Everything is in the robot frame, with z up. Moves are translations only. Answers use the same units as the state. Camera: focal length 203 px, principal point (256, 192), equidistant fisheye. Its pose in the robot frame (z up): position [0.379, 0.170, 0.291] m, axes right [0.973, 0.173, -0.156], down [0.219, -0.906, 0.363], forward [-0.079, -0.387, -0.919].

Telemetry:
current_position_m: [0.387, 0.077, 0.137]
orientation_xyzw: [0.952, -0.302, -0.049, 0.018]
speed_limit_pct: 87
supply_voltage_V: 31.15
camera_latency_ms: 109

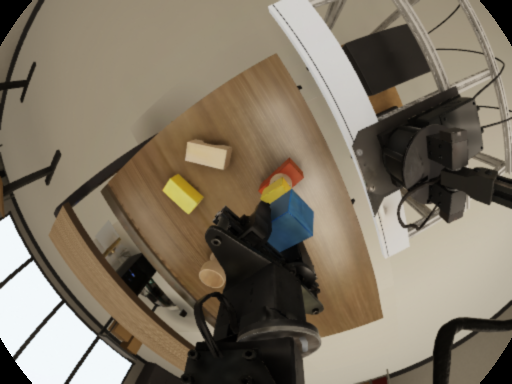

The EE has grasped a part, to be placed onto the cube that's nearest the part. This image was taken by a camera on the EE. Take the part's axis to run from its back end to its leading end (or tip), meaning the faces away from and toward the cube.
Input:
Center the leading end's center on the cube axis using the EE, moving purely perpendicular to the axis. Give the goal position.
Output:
[0.386, 0.074, 0.137]
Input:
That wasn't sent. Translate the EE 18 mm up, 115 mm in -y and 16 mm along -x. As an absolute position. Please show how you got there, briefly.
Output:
Now at [0.387, 0.077, 0.137]
Move by [-0.016, -0.115, 0.018]
x: 0.387 - 0.016 = 0.371
y: 0.077 - 0.115 = -0.038
z: 0.137 + 0.018 = 0.155
Answer: [0.371, -0.038, 0.155]
